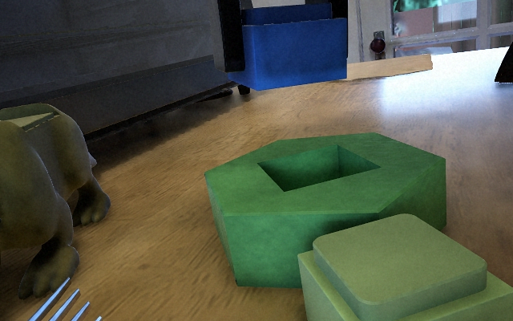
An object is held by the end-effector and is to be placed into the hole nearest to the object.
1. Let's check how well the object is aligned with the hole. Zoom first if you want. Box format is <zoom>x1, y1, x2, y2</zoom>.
<zoom>150, 0, 460, 310</zoom>
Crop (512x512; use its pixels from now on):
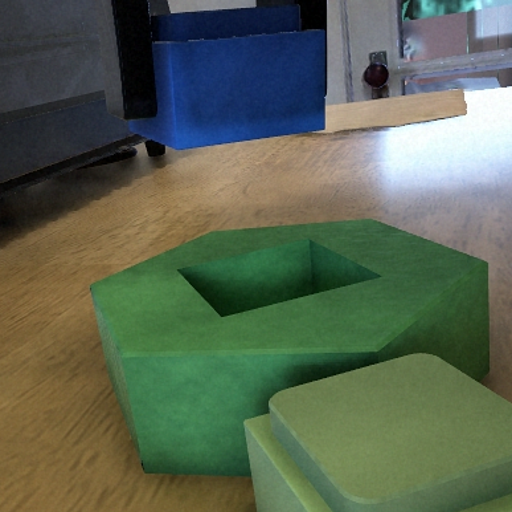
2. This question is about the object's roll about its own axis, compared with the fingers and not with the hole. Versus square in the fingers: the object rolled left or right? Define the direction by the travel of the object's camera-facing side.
right
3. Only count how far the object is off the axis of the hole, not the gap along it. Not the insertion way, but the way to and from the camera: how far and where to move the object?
11 mm closer to the camera
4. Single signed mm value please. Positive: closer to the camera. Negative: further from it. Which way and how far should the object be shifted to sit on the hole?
11
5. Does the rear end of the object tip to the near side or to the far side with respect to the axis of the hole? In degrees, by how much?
near side, 2 degrees
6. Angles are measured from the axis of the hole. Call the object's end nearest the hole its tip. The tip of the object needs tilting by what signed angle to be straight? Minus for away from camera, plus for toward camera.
+2°
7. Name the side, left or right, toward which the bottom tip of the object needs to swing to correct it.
right
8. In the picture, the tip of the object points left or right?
left
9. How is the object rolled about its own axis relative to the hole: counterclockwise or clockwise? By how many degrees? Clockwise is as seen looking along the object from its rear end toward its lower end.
counterclockwise, 5 degrees
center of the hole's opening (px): (270, 272)
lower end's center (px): (221, 130)
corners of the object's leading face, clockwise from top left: (129, 131), (255, 115), (326, 130), (176, 150)
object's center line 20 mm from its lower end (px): (216, 32)
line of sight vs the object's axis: 81 degrees
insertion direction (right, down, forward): [0.16, 0.94, 0.30]
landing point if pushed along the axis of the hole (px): (238, 261)
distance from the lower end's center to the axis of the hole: 13 mm
